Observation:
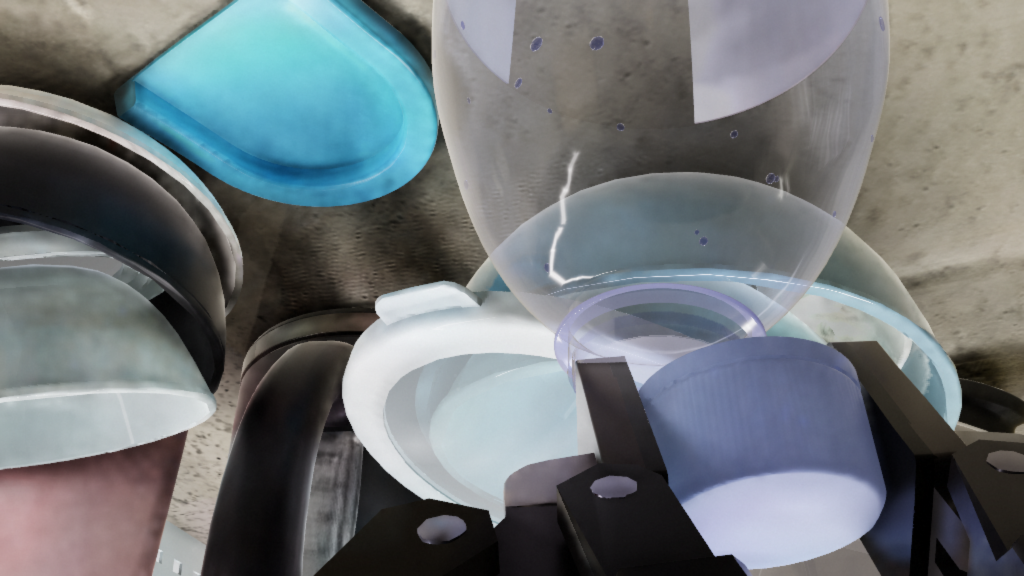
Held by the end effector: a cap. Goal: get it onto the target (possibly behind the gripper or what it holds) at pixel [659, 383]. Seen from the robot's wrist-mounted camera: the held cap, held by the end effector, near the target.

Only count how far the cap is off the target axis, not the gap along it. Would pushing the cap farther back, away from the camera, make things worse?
No

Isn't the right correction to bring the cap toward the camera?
No

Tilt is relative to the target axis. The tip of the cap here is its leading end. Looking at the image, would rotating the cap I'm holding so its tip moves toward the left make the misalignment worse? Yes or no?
Yes

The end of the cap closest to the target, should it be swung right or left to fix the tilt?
It should be swung right.

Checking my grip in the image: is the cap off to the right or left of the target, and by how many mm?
Right, 11.4 mm

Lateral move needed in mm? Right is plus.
-11.4 mm

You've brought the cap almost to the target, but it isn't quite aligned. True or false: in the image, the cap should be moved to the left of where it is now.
True
